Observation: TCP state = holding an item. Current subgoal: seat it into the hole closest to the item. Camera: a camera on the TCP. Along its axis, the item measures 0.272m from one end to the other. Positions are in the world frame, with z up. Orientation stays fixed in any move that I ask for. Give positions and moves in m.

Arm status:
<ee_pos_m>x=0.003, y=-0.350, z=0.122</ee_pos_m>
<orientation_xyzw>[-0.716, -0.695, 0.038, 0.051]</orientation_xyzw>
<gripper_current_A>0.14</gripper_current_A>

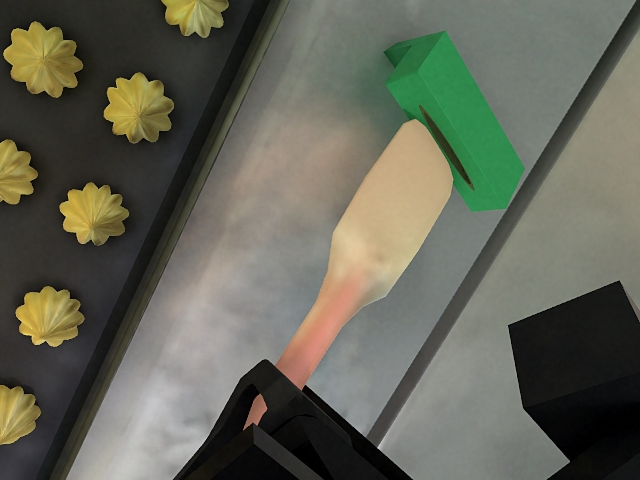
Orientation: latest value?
[-0.716, -0.695, 0.038, 0.051]
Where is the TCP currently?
x=0.003, y=-0.350, z=0.122
